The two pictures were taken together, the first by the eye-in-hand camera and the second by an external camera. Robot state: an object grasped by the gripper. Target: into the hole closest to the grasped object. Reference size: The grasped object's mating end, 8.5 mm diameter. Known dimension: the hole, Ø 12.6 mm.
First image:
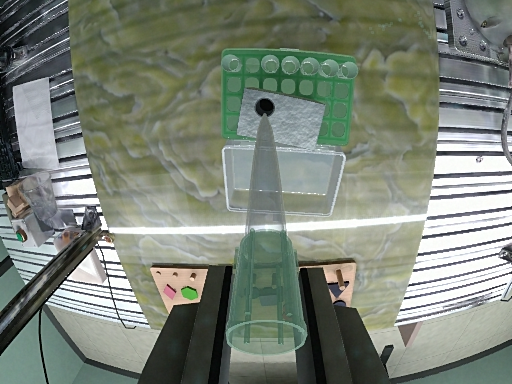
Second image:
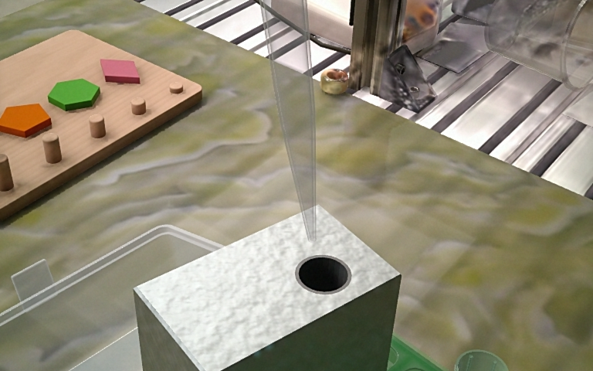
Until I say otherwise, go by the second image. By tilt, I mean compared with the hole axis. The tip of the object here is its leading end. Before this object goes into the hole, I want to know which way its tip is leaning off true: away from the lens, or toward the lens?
Toward the lens
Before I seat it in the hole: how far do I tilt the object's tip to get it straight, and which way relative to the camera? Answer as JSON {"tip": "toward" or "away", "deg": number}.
{"tip": "away", "deg": 3}
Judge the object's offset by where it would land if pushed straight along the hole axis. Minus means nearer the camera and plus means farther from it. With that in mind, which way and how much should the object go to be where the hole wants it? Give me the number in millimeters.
-1.9 mm
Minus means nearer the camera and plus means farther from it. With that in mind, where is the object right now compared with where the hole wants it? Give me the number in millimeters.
+1.9 mm
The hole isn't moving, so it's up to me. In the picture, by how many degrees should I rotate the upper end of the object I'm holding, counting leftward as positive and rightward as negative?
-8°
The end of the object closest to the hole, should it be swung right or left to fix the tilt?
It should be swung left.
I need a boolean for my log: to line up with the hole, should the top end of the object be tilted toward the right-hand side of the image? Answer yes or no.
yes
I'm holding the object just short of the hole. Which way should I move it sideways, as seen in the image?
Right.
